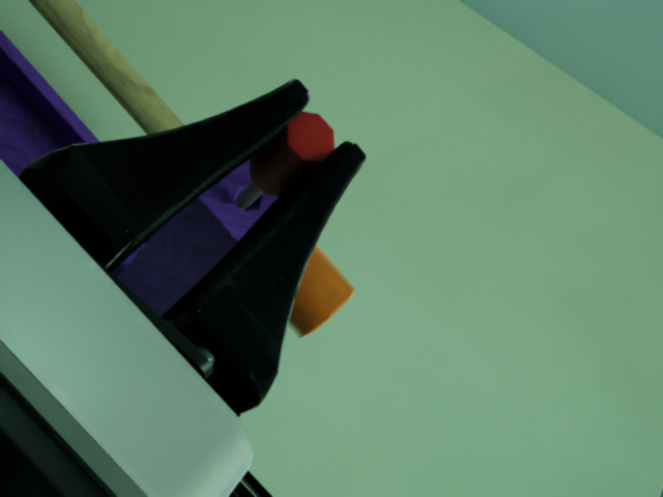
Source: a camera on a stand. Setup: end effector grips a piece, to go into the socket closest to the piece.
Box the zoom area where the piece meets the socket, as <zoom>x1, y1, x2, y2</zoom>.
<zoom>180, 150, 290, 260</zoom>
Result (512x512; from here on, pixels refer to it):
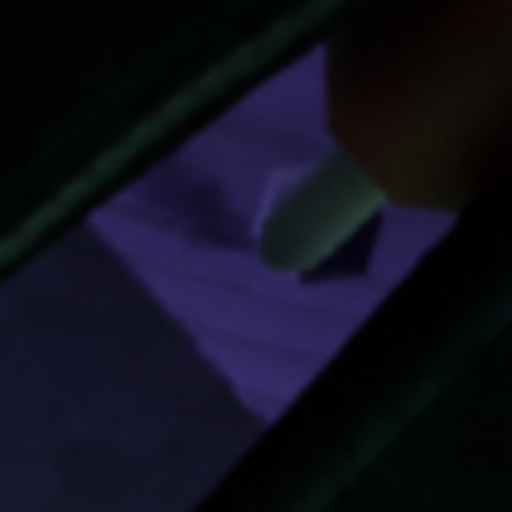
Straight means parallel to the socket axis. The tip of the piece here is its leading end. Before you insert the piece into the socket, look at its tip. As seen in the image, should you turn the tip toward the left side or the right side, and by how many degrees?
The right side, 4 degrees
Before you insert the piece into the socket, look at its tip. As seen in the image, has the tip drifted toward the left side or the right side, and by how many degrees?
The left side, 4 degrees
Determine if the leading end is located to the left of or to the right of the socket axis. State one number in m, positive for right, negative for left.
-0.0031
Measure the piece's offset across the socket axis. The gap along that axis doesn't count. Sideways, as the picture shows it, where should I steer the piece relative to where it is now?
Further right
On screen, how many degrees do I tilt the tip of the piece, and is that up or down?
4°, up
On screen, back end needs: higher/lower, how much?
Lower, 4°
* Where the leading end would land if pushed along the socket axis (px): (267, 264)
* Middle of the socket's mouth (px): (318, 222)
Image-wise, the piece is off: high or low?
Low
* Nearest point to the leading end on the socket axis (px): (328, 213)
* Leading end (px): (276, 255)
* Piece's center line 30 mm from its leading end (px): (473, 65)
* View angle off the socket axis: 24 deg
